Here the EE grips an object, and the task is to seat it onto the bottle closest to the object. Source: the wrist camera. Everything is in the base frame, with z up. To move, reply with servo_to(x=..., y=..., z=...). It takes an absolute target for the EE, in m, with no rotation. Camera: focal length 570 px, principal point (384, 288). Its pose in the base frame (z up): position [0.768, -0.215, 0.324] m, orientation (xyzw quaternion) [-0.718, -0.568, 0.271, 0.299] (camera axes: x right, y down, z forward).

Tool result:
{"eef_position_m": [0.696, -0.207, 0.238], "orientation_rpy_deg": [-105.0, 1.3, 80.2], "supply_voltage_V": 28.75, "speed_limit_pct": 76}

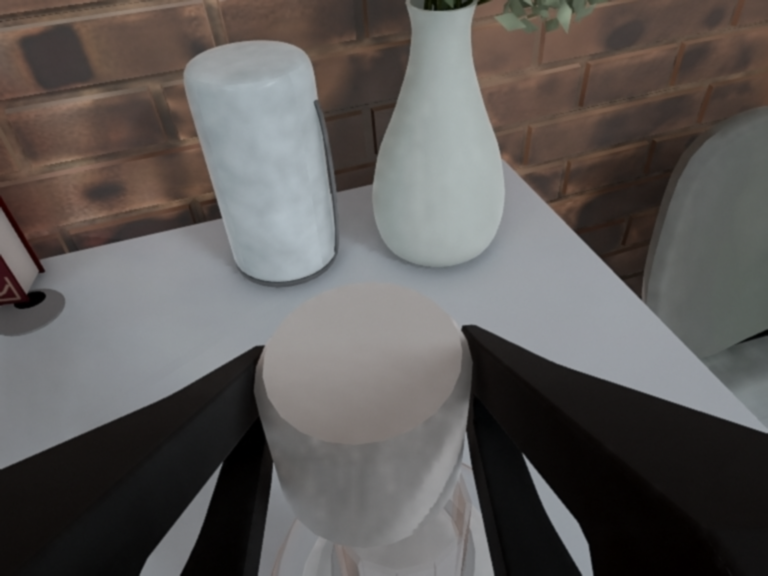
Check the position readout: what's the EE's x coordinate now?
0.696 m
